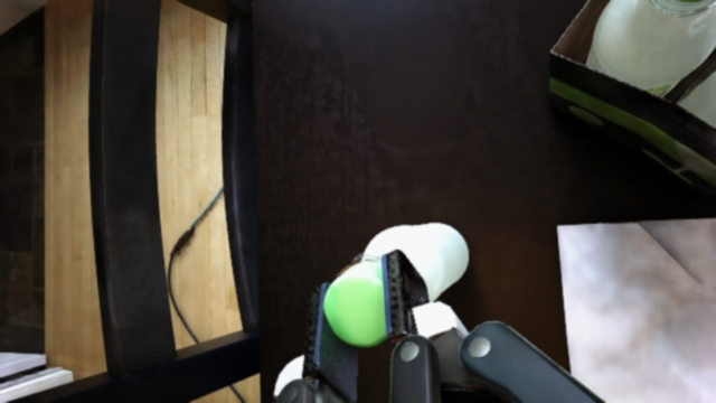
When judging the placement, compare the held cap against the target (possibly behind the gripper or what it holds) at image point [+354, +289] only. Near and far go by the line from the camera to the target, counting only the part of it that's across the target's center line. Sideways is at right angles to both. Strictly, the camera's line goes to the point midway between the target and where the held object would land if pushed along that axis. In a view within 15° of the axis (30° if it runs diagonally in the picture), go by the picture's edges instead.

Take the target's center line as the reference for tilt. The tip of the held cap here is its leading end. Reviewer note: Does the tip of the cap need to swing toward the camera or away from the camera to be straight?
The tip needs to swing 3.0° toward the camera.
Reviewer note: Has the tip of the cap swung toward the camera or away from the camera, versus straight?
The tip has swung 3.0° away from the camera.
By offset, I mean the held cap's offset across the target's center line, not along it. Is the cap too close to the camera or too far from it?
Too close
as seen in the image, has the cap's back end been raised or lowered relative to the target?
it's been lowered.
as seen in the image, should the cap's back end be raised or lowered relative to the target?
it should be raised.
